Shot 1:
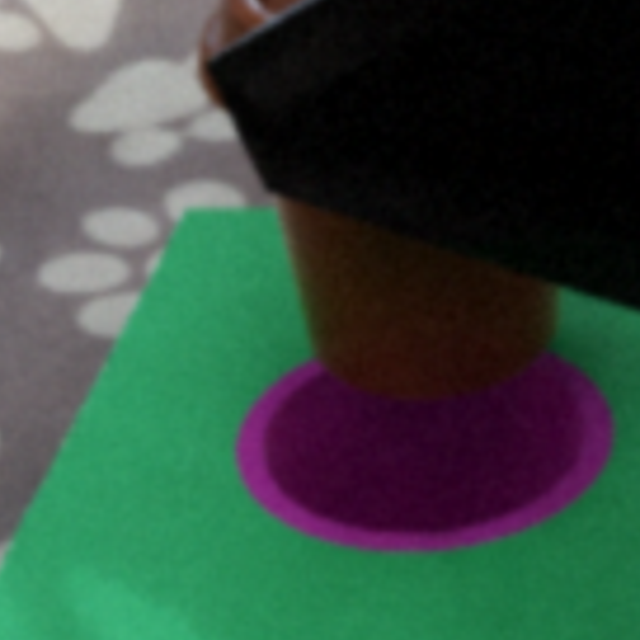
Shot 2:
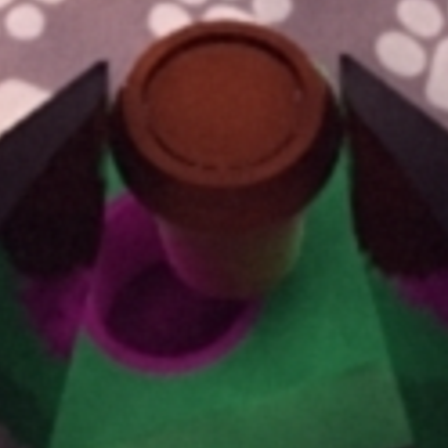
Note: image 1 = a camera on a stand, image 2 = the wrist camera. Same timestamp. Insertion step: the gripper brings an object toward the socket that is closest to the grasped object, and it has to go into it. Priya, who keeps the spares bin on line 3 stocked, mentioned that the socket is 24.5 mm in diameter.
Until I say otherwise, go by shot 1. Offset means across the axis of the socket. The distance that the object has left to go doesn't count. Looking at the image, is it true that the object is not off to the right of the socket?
No
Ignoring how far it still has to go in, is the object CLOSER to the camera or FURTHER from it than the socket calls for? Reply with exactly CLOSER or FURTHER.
FURTHER
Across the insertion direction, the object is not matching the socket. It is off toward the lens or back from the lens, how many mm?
Back from the lens, 10 mm.
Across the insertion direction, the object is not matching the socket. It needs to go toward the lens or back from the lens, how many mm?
Toward the lens, 10 mm.
